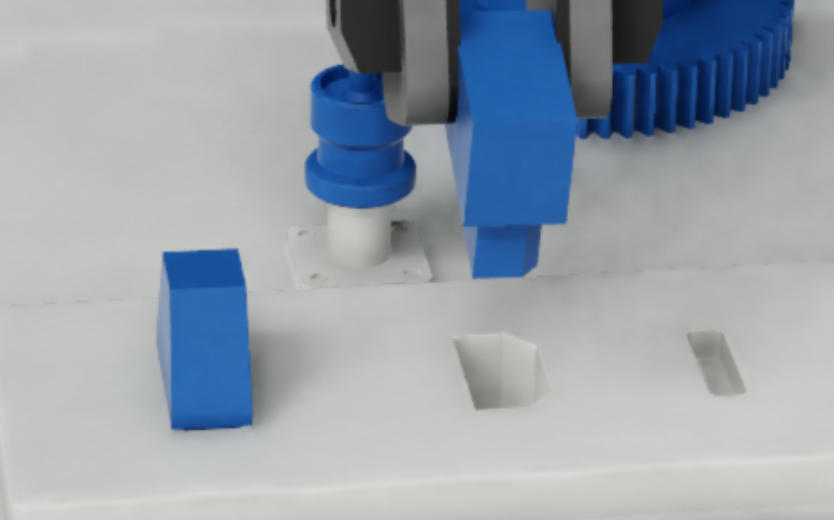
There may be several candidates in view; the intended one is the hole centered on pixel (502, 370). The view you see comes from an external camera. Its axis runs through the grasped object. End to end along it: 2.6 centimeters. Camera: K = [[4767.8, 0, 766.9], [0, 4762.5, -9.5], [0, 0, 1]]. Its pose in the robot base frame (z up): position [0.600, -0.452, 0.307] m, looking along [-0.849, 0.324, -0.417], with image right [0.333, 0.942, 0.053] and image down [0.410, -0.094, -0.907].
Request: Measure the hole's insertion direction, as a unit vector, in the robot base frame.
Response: [0.00, 0.00, -1.00]

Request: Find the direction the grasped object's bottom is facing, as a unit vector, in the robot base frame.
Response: [-0.23, 0.02, -0.97]

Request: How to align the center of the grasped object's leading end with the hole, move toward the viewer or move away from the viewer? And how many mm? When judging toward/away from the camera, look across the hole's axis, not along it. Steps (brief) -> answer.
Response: Bottom at x=497, y=232, hole at x=502, y=370
Gap along the axis ≈ 24.7 mm
Pushed straight in, it lands at x=491, y=410
Its miss has a component of 40.2 px toward the viewer
Scale that way ≈ 3.99 px/mm
Offset = 40.2 / 3.99 = 10.1 mm
Answer: 10.1 mm away

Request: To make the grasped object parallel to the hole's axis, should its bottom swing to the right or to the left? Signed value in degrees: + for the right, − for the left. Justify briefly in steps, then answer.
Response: Bottom at x=497, y=232
20 mm back along its center line: x=510, y=104
If it were straight, that would be at x=502, y=83
The difference has a component of 8.4 px to the right
At about 8.45 px/mm, that's 8.4 / 8.45 = 1.0 mm
Its back end leans asin(1.0 / 20) = 3° that way, so its bottom points to the left
Answer: 3

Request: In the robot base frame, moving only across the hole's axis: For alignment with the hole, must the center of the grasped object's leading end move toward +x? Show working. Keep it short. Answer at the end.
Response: Move to the right ≈ 1.2 mm, along [0.30, 0.95, 0.00]
Move away from the viewer ≈ 10.1 mm, along [-0.95, 0.30, 0.00]
x: 1.2 × 0.3 + 10.1 × -0.95 = -9.2 mm
Answer: No

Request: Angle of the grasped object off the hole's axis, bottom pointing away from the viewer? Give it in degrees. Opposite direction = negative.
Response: 13

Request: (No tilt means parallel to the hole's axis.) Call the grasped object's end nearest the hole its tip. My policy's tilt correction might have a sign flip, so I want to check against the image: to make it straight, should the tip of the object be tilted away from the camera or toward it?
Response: The tip should be tilted toward the camera.

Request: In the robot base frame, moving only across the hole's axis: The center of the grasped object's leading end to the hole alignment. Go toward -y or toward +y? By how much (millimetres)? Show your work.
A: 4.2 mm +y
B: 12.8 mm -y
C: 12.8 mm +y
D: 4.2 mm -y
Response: Move to the right ≈ 1.2 mm, along [0.30, 0.95, 0.00]
Move away from the viewer ≈ 10.1 mm, along [-0.95, 0.30, 0.00]
y: 1.2 × 0.95 + 10.1 × 0.3 = 4.2 mm
Answer: A
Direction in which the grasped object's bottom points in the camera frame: [-0.11, 0.79, 0.60]
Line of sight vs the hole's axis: 61°
